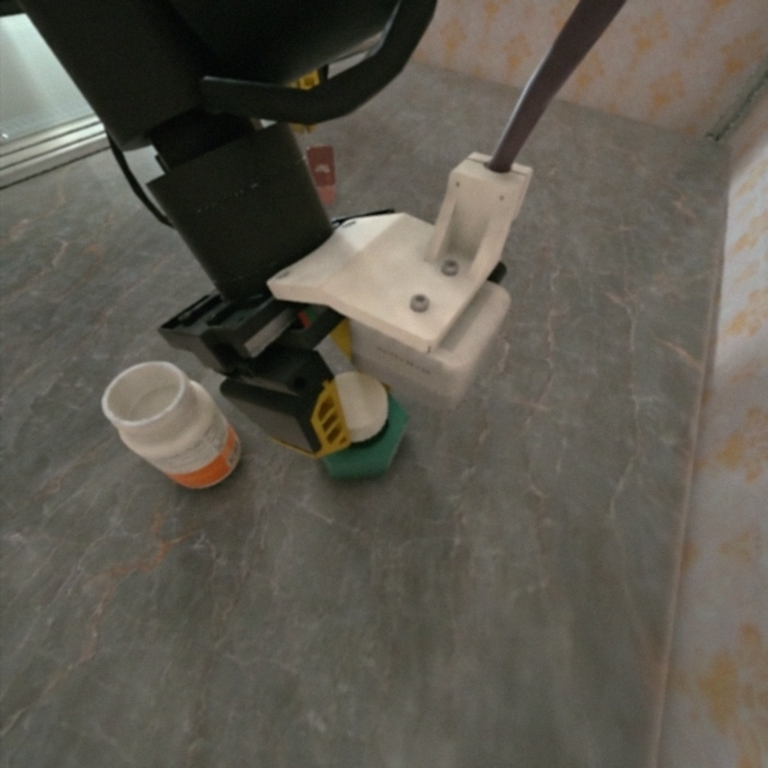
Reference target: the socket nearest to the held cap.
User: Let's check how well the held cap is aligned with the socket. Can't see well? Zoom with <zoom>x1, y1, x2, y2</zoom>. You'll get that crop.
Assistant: <zoom>280, 340, 410, 470</zoom>
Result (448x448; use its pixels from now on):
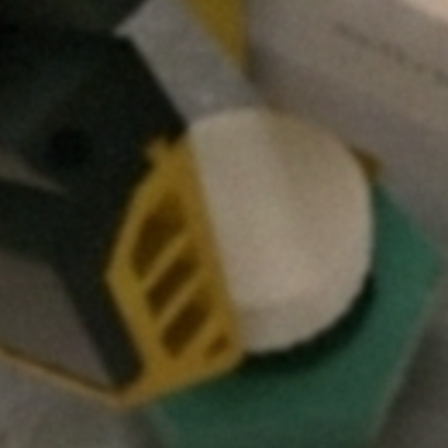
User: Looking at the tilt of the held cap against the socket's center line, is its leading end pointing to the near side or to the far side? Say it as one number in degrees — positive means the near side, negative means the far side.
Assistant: 2
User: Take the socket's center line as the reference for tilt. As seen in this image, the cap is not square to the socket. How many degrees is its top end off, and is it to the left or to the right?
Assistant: 4 degrees, to the left
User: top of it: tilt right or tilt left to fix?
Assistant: right
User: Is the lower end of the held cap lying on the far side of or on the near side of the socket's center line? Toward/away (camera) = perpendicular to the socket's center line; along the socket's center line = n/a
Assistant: Far side
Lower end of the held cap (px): (255, 246)
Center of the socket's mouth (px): (264, 270)
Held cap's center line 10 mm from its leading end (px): (251, 217)
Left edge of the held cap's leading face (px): (140, 252)
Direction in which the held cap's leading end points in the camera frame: [0.00, 0.58, 0.82]
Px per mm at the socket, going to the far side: 4.8
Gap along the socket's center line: 6.8 mm
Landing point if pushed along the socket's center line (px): (255, 264)
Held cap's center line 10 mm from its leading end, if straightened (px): (255, 218)
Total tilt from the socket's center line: 4°
